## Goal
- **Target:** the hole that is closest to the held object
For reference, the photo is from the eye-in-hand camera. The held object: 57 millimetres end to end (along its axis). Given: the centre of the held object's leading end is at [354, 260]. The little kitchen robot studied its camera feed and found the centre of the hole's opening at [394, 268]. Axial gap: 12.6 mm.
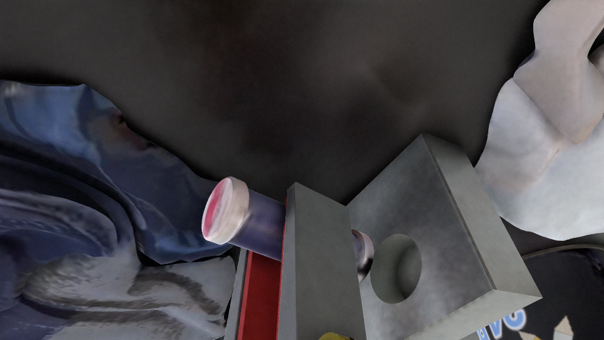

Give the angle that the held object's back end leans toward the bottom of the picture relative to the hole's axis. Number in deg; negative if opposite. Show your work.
Leading end at [354, 260]
50 mm back along its center line: [236, 226]
If it were straight, that would be at [231, 239]
The difference has a component of 13.4 px toward the top of the picture
At about 3.17 px/mm, that's 13.4 / 3.17 = 4.2 mm
Its back end leans asin(4.2 / 50) = 5° that way, so its leading end points toward the bottom of the picture
Answer: -5
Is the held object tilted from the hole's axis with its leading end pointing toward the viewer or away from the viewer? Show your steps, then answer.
Leading end at [354, 260]
50 mm back along its center line: [236, 226]
If it were straight, that would be at [231, 239]
The difference has a component of 1.8 px toward the viewer
At about 1.18 px/mm, that's 1.8 / 1.18 = 1.5 mm
Its back end leans asin(1.5 / 50) = 2° that way, so its leading end points away from the viewer
Answer: Away
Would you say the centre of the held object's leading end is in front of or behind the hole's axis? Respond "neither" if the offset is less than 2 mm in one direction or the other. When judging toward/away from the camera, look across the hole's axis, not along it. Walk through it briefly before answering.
Leading end at [354, 260], hole at [394, 268]
Gap along the axis ≈ 12.6 mm
Pushed straight in, it lands at [379, 265]
Its miss has a component of 15.1 px away from the viewer
Scale that way ≈ 1.8 px/mm
Offset = 15.1 / 1.8 = 8.4 mm
Answer: Behind
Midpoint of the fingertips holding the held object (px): [294, 227]
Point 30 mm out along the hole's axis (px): [328, 257]
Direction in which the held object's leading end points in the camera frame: [0.81, 0.32, 0.49]
